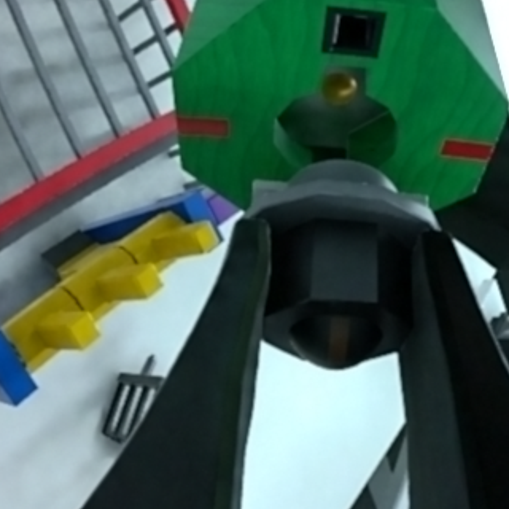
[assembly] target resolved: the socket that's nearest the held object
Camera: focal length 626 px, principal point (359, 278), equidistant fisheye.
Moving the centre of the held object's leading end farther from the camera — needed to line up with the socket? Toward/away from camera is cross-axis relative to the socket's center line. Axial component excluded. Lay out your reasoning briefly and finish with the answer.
Leading end at (340, 193), socket at (337, 135)
Gap along the axis ≈ 8.6 mm
Pushed straight in, it lands at (340, 162)
Its miss has a component of 26.6 px farther from the camera
Scale that way ≈ 3.33 px/mm
Offset = 26.6 / 3.33 = 8.0 mm
=> no
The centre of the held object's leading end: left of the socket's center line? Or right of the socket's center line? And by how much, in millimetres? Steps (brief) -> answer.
Leading end at (340, 193), socket at (337, 135)
Gap along the axis ≈ 8.6 mm
Pushed straight in, it lands at (340, 162)
Its miss has a component of 4.1 px right
Scale that way ≈ 4.81 px/mm
Offset = 4.1 / 4.81 = 0.9 mm
=> right, 0.9 mm
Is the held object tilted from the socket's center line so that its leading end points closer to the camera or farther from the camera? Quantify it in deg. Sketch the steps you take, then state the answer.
If it were straight, the held object would be seen about 50° from end-on
It's seen about 52° from end-on
Its back end leans 52 - 50 = 2° farther from the camera, so its leading end points closer to the camera
=> closer, 2°
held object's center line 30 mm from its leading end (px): (335, 325)
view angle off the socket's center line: 45°
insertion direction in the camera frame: [0.00, -0.84, 0.54]
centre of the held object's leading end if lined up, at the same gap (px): (336, 166)
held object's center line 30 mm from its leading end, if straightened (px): (338, 323)
